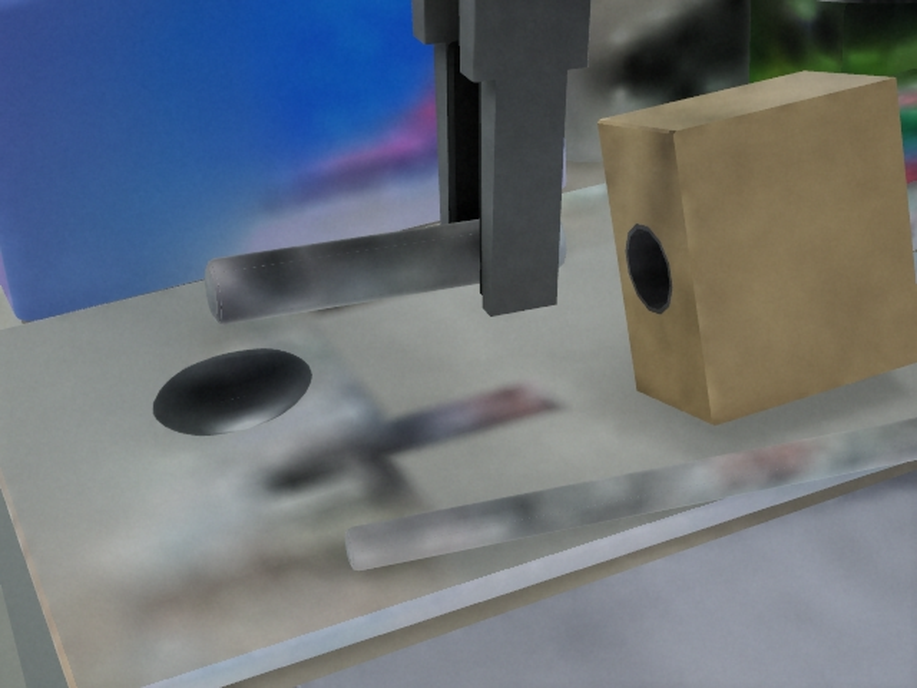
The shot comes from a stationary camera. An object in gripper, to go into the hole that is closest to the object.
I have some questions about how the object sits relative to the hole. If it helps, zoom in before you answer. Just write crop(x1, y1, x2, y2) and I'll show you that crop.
crop(320, 10, 760, 450)
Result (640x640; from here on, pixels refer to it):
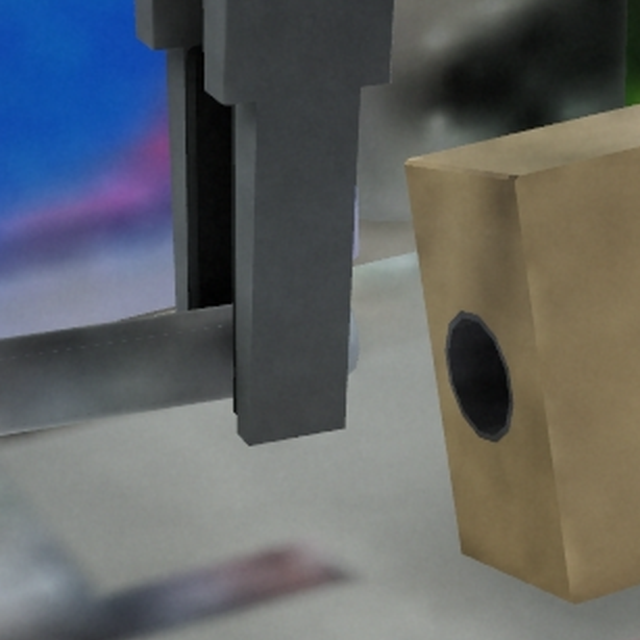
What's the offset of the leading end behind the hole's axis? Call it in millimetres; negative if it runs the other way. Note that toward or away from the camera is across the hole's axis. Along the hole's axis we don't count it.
-2.0
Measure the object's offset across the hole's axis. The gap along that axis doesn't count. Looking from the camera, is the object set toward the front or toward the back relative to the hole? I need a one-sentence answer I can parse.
It is set toward the front.
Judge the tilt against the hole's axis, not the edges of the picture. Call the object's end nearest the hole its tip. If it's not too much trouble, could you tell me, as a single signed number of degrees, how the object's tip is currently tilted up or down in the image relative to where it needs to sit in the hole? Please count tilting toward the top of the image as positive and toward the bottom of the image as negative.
-5°
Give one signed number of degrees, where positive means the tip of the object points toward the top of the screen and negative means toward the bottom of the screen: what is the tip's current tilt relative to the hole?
-5
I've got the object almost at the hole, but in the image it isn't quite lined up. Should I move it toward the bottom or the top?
bottom
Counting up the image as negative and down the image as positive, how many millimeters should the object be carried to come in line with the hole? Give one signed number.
+10.2 mm
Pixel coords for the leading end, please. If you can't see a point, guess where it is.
(344, 333)
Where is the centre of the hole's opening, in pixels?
(478, 376)
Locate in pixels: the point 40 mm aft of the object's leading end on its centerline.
(55, 378)
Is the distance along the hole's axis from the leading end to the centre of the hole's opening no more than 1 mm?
No
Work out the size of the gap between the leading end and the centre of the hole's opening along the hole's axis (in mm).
18.2 mm
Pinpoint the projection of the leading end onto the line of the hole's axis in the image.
(358, 409)
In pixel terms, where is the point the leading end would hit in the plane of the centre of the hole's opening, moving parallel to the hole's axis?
(465, 301)
